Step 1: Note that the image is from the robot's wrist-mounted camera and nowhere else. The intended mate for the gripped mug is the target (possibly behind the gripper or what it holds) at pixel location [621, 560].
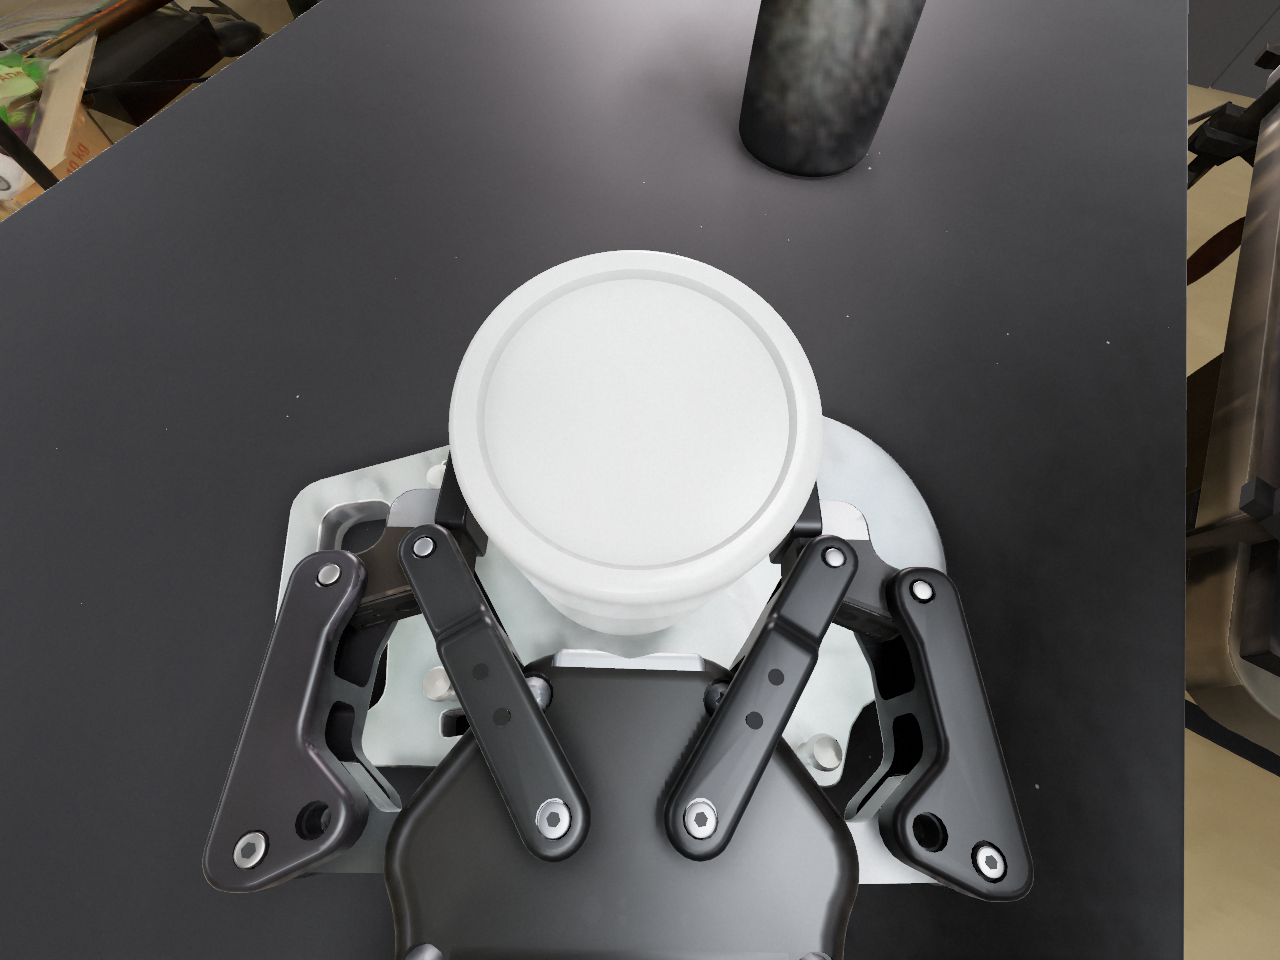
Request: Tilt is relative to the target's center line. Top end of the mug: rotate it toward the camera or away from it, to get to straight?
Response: Away

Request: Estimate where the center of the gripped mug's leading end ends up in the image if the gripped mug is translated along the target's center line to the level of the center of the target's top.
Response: (627, 543)

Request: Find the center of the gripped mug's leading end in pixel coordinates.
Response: (627, 524)

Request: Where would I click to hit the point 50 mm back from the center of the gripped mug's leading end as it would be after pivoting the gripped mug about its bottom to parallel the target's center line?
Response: (628, 464)

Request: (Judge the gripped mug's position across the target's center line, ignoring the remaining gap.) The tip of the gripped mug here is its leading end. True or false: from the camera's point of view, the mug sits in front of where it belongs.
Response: False

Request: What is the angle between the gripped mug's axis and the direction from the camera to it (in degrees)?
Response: 10°

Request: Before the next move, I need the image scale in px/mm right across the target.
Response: 2.4

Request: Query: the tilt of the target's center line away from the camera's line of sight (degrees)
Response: 19°
